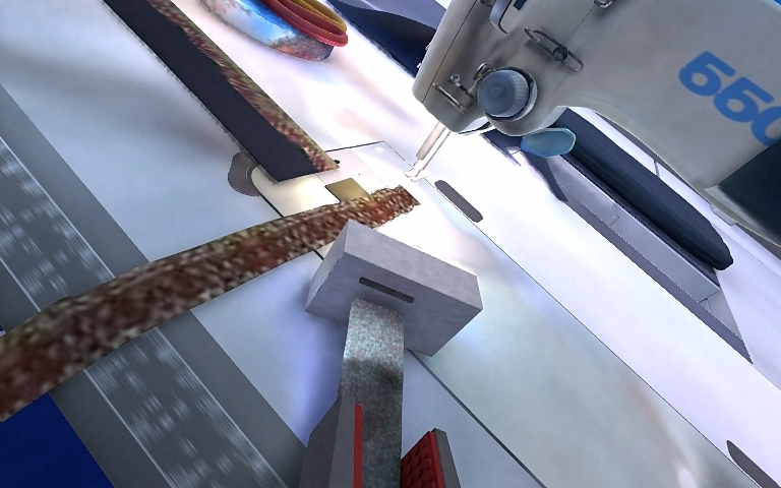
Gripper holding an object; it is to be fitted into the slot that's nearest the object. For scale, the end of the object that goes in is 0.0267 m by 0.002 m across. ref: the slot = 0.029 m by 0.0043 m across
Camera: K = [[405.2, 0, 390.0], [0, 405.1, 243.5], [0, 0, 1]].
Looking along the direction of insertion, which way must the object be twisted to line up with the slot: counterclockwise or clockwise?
clockwise
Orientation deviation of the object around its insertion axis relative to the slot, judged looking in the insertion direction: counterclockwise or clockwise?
counterclockwise
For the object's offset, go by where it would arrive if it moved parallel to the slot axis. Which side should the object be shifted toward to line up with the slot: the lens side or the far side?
the lens side
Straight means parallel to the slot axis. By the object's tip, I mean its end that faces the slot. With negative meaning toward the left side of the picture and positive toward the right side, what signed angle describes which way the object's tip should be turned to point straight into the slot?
-2°
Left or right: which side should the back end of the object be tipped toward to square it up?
Right
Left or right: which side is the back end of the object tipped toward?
Left
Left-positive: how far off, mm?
3.6 mm
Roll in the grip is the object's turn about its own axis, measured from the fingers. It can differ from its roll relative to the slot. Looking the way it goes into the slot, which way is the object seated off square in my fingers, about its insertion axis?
Counterclockwise
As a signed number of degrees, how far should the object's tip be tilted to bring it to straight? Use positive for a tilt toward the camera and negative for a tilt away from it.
-2°
